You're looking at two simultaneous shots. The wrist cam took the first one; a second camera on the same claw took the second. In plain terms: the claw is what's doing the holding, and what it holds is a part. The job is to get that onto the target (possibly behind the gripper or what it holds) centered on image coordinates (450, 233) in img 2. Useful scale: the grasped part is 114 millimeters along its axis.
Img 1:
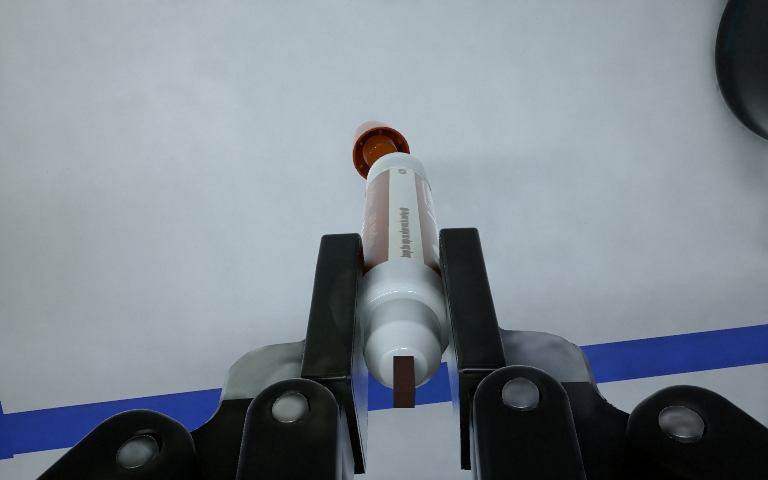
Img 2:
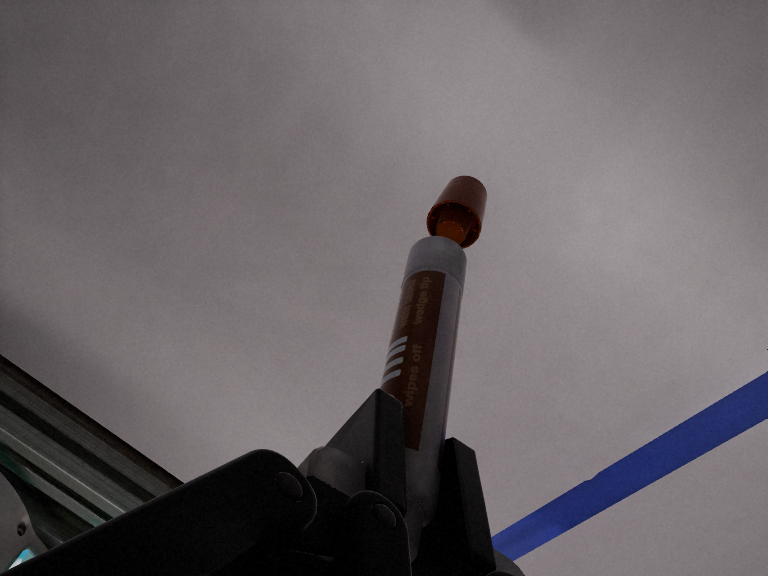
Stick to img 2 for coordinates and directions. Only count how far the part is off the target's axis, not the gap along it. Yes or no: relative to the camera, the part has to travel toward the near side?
No
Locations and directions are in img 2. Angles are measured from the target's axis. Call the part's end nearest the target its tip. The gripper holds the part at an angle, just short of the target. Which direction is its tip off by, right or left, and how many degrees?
Left, 7 degrees
